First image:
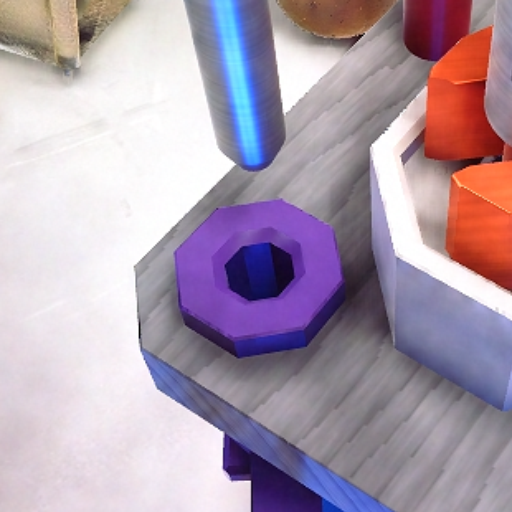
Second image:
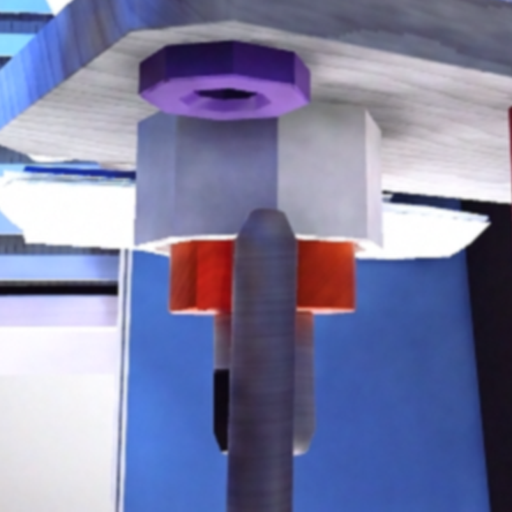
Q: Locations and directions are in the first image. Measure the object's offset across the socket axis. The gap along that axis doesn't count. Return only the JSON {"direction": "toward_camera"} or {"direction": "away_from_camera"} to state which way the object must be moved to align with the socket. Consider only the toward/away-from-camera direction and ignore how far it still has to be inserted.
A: {"direction": "toward_camera"}

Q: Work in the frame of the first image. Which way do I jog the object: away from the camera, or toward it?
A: toward

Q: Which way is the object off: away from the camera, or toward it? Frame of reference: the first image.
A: away

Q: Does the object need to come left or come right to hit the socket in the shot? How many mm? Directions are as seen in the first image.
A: Left, 2 mm
